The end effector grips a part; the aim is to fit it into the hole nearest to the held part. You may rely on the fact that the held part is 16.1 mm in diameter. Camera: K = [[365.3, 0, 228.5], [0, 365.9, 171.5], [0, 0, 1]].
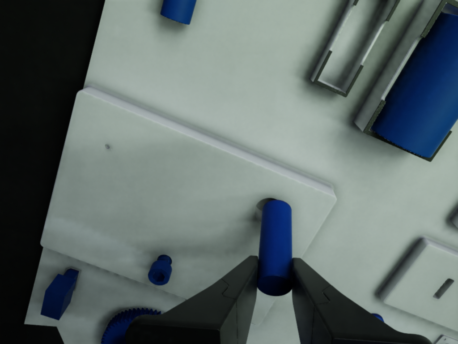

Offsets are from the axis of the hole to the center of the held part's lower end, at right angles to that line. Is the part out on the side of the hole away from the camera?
No

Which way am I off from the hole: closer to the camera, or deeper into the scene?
Closer to the camera.

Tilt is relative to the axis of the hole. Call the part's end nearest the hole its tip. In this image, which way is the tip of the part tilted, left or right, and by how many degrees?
Right, 6 degrees

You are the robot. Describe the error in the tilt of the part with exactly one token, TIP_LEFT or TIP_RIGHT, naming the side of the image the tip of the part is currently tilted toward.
TIP_RIGHT

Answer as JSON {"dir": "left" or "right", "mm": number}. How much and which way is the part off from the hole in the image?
{"dir": "right", "mm": 4.3}

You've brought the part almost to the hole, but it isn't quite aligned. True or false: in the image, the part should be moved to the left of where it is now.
True

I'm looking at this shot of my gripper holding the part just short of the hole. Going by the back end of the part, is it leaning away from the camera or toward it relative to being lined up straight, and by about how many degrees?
Away from the camera, 14°

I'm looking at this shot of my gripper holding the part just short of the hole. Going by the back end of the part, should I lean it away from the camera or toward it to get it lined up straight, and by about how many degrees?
Toward the camera, 14°

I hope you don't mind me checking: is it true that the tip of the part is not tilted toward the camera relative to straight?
No
